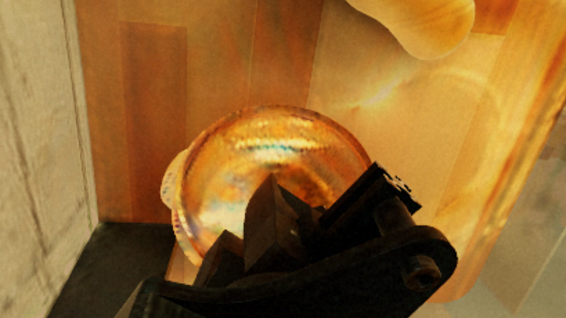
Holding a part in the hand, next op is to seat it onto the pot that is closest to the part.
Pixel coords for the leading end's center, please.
(274, 203)

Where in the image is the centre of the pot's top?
(268, 217)

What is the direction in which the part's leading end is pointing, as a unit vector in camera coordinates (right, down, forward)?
[0.08, -0.48, 0.87]

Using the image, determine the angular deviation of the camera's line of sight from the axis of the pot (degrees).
33.1

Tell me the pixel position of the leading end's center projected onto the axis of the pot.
(271, 234)

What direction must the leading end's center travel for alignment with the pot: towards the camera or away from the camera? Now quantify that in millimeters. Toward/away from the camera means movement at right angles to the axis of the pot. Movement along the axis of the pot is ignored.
15.1 mm away

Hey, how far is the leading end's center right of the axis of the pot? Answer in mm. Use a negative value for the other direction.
4.1

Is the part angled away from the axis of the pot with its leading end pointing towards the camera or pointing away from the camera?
Away

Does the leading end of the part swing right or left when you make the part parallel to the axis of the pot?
Left

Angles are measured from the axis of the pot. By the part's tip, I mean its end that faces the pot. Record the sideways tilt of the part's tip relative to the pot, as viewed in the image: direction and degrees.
Right, 8.3°

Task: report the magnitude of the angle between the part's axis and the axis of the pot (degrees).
8.6
